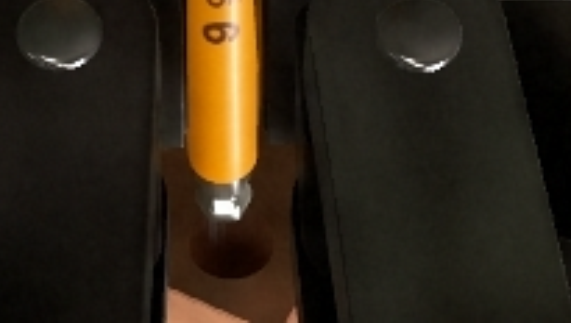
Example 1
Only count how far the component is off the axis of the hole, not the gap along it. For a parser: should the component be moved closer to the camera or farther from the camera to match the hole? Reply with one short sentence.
It should be moved farther from the camera.
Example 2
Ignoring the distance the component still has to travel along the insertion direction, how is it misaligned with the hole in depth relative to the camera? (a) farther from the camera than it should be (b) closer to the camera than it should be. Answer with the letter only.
b
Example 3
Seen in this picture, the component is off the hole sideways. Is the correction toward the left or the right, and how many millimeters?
Toward the right, 1 mm
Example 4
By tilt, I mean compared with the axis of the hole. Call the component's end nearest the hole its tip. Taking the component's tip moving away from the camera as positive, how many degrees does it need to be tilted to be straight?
-8°
